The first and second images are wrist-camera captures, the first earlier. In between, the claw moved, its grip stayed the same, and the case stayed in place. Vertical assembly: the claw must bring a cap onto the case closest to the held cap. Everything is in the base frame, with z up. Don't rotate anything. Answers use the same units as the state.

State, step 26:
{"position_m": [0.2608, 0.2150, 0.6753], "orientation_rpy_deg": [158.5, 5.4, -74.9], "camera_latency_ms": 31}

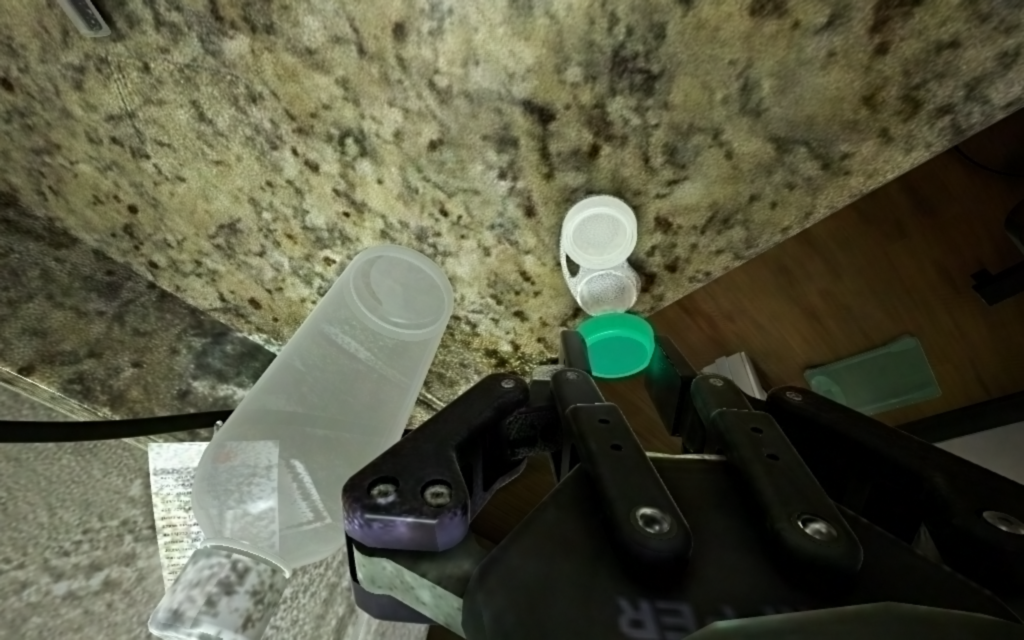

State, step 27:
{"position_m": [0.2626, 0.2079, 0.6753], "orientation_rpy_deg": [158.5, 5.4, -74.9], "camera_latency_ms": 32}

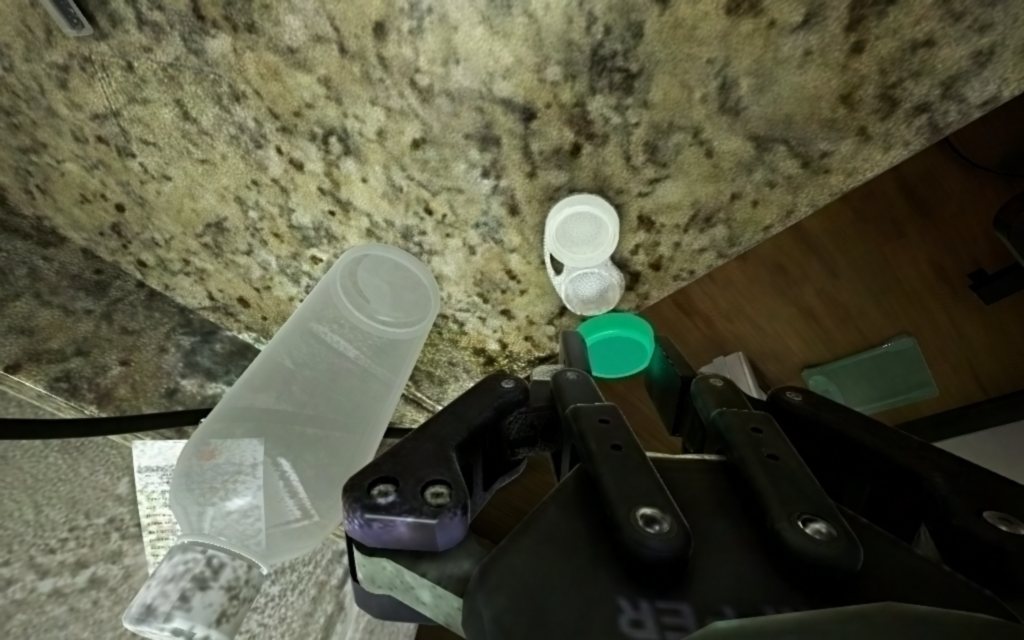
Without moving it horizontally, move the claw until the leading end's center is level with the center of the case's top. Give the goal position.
[0.2626, 0.2079, 0.6382]
